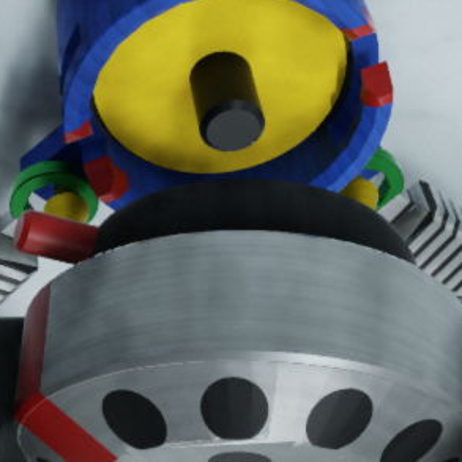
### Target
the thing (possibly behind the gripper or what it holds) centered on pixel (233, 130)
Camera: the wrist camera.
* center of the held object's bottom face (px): (246, 260)
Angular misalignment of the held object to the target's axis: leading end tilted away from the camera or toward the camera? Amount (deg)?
14.4° toward
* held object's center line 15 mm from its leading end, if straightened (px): (263, 337)
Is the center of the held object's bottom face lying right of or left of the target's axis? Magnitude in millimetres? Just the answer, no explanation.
2.6 mm left
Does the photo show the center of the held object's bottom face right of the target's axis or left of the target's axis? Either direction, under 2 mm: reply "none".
left
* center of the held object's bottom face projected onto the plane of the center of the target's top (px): (209, 94)
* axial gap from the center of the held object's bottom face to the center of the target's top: 40.6 mm
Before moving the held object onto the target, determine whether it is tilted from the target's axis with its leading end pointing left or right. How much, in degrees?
11.4° right
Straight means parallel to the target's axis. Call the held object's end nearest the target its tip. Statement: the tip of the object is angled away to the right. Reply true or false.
true
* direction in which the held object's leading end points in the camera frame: [0.03, -0.83, 0.55]
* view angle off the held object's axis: 61.8°
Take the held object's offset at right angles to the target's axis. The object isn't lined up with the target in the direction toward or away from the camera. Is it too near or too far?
Too near
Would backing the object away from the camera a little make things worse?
No
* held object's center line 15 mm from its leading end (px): (245, 353)
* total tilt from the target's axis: 18.3°
